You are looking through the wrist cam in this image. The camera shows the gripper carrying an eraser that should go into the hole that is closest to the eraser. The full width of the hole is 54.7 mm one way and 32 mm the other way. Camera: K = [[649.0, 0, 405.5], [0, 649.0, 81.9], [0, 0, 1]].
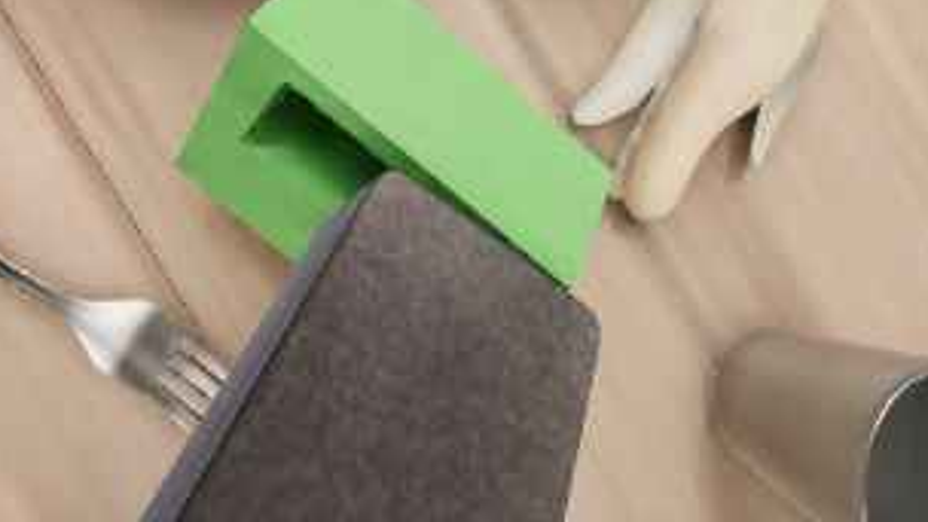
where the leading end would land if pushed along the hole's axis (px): (471, 240)

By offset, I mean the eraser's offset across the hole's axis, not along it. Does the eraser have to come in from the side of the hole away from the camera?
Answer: No
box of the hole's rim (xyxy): [239, 78, 495, 289]
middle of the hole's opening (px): (358, 194)
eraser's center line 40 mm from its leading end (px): (377, 470)
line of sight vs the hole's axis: 60°
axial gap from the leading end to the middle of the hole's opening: 4.9 mm

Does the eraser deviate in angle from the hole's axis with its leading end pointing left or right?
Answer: left

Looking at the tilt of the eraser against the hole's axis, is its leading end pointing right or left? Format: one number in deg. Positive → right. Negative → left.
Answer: -4
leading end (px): (462, 260)
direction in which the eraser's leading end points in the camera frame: [0.39, -0.64, 0.66]
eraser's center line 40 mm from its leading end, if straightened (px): (360, 461)
